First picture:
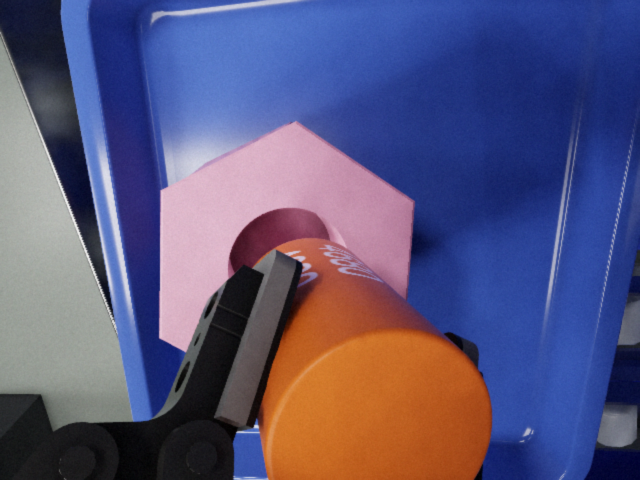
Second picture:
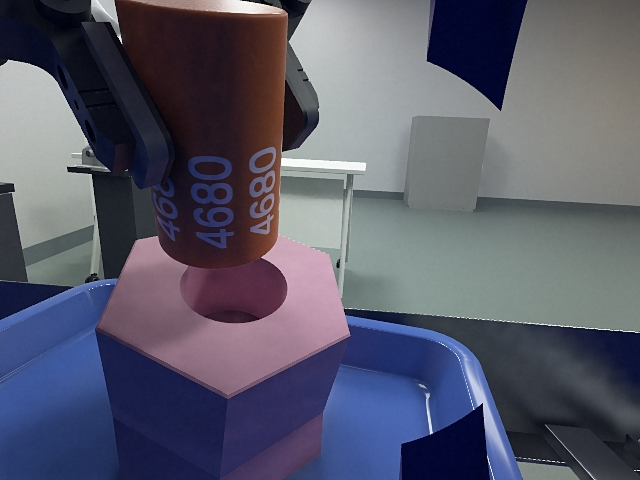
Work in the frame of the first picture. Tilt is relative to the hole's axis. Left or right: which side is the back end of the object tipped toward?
Right

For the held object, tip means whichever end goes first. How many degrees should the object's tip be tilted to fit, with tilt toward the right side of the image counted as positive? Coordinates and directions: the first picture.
3°

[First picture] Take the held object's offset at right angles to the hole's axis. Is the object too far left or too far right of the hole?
right

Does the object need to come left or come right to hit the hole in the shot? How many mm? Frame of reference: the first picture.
Left, 3.1 mm

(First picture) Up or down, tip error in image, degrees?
Up 5°

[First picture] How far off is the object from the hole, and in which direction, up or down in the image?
6.6 mm down

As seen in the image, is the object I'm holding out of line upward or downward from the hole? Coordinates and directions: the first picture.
downward

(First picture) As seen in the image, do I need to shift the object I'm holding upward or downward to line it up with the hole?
upward
